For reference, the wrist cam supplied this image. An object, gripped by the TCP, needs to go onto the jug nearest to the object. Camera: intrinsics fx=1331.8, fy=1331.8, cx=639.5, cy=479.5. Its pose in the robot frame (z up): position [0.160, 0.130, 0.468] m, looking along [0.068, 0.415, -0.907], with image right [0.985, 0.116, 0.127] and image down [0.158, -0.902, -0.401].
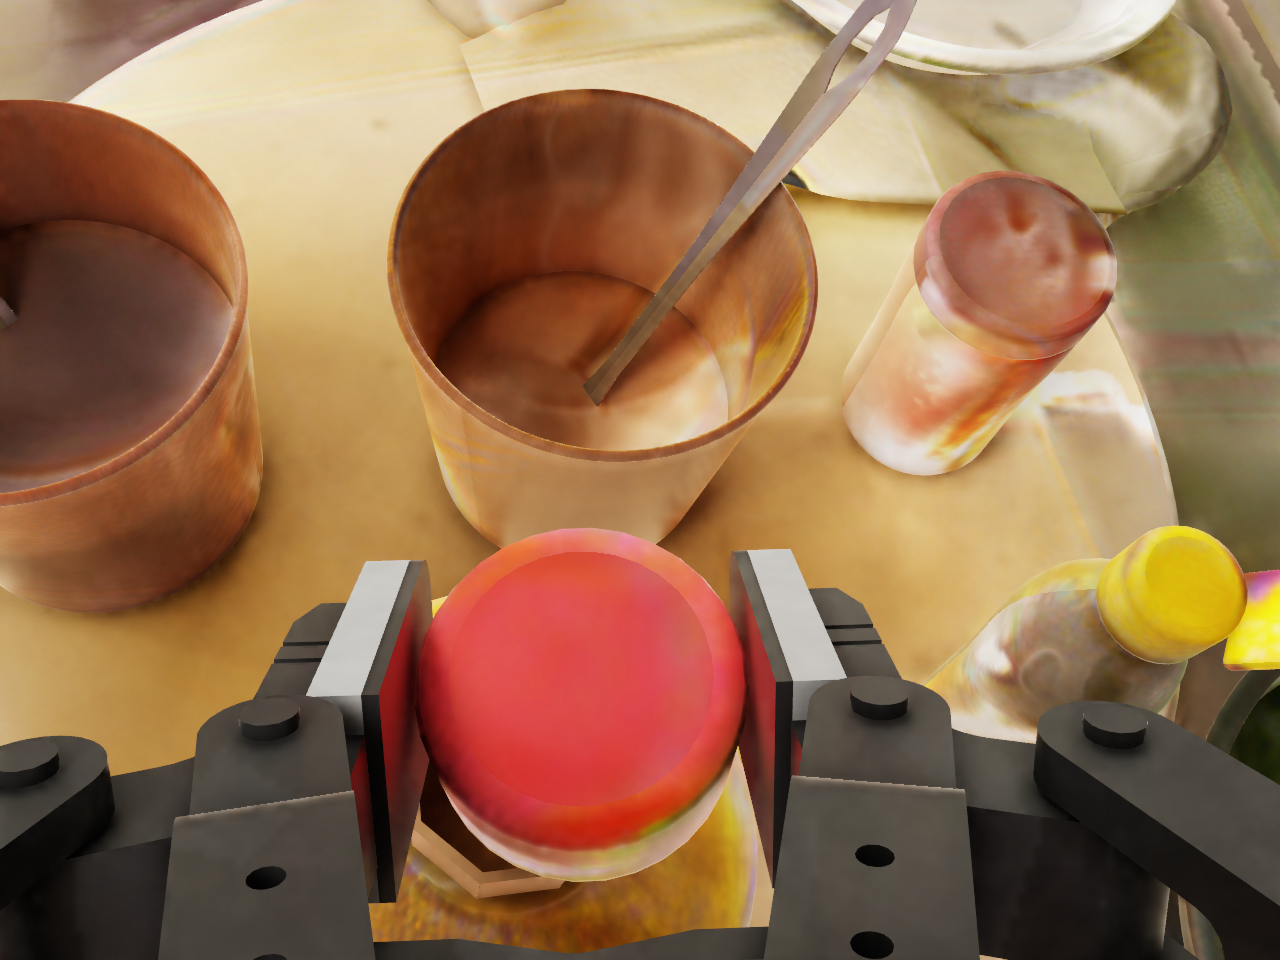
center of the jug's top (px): [514, 770]
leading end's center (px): [585, 729]
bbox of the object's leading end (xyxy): [435, 591, 733, 882]
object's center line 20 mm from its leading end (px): [582, 678]
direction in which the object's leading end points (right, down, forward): [-0.02, 0.44, 0.90]
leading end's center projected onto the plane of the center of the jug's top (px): [571, 766]
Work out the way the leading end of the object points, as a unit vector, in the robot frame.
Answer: [0.11, -0.03, -0.99]
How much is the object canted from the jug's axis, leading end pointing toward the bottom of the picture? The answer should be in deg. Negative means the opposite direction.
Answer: 2.2
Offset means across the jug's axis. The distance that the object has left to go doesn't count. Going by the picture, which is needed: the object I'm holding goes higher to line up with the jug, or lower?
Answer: lower
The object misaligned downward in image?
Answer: No
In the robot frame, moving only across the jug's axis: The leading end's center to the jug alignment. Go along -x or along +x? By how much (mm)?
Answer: -x, 7 mm
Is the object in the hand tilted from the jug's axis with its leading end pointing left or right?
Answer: right
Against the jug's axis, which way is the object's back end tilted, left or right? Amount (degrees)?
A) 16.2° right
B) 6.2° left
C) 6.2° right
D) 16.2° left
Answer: B
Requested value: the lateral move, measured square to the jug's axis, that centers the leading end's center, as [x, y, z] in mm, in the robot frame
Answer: [-7.4, -1.6, 0.0]
